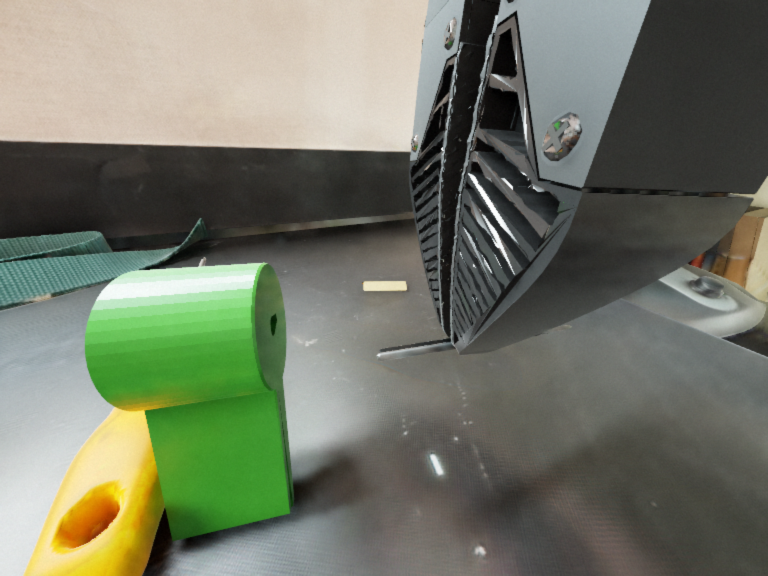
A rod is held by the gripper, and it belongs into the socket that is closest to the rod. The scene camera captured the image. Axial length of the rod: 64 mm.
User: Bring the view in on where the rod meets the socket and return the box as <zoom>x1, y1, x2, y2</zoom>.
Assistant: <zoom>240, 280, 480, 520</zoom>
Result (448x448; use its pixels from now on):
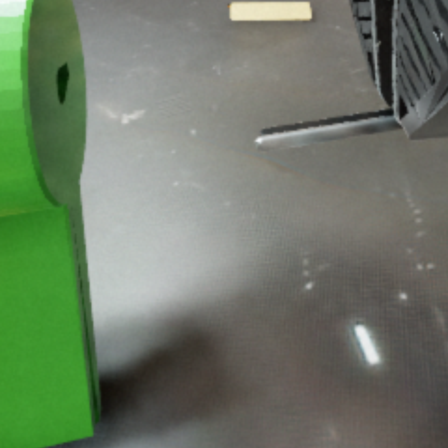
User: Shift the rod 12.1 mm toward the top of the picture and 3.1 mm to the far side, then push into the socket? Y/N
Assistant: Yes. It's already straight, so go ahead.
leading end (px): (254, 140)
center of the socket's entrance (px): (63, 83)
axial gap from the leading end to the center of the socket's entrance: 28.1 mm
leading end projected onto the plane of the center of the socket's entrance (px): (62, 167)
